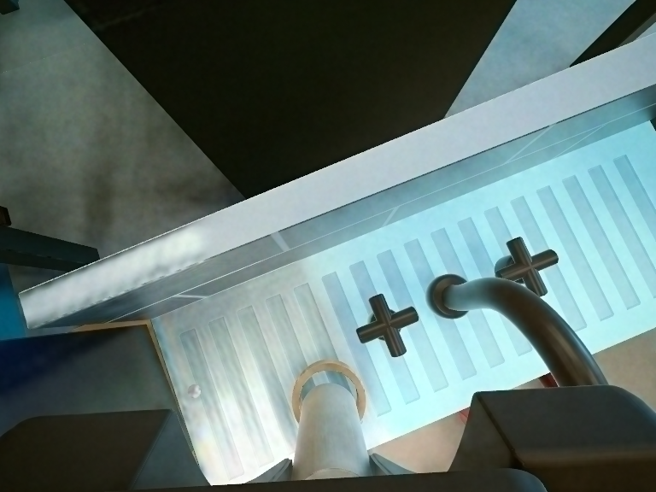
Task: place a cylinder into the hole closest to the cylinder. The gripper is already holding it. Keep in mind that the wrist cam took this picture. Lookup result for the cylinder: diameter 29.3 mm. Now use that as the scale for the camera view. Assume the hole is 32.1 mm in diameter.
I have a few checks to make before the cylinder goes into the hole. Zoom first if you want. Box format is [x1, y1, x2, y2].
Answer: [240, 332, 400, 492]
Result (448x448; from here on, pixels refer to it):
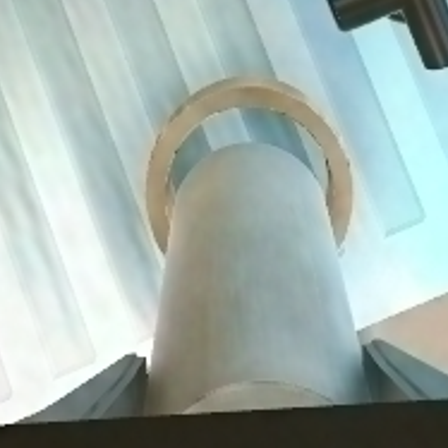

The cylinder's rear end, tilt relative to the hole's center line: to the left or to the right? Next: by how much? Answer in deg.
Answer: right, 1°

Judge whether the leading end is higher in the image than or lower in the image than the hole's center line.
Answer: lower

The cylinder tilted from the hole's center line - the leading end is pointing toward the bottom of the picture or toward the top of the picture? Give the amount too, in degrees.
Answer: up, 6°
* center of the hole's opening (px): (249, 193)
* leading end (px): (249, 219)
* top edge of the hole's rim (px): (249, 106)
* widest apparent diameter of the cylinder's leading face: 158 px
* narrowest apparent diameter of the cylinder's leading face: 154 px
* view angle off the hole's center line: 13°
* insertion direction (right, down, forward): [0.00, 0.15, 0.99]
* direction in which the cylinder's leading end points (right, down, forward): [-0.01, 0.05, 1.00]
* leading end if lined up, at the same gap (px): (249, 200)
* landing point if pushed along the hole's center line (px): (249, 212)
